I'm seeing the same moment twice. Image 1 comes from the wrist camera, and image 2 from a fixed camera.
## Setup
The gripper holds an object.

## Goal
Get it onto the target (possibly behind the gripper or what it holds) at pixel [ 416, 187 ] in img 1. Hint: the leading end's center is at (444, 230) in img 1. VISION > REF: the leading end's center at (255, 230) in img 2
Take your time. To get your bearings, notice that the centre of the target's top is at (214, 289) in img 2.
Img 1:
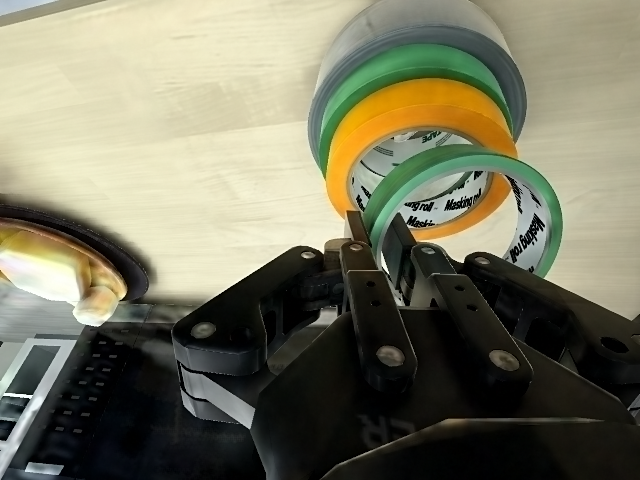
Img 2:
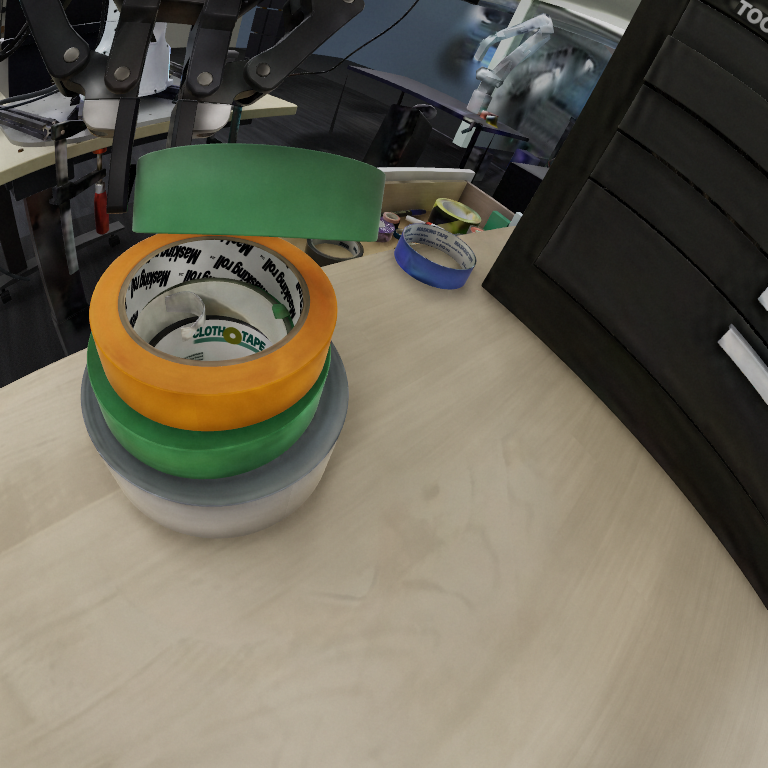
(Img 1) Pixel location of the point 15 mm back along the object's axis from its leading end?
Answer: (455, 242)
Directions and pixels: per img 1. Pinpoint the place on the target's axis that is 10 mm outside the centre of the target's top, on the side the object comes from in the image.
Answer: (417, 200)
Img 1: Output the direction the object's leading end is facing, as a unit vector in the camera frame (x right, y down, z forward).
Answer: [-0.02, -0.42, 0.91]
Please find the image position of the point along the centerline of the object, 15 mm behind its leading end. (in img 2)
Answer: (259, 191)
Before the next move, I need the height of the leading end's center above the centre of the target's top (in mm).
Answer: 28.3
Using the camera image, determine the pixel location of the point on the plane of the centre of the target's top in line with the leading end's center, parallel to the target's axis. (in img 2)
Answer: (248, 288)
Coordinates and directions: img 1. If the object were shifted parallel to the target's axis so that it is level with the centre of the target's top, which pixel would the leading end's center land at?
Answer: (439, 193)
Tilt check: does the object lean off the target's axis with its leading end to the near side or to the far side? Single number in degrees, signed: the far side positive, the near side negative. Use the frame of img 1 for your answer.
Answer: 26
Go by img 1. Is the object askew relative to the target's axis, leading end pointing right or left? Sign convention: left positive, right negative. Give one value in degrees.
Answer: 15
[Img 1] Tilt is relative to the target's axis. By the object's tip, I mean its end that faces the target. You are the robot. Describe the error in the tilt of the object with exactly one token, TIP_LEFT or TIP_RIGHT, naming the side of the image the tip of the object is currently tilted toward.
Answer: TIP_LEFT
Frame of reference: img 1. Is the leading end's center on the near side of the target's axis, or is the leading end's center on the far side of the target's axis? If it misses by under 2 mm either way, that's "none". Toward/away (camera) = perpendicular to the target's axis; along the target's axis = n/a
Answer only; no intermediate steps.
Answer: Far side
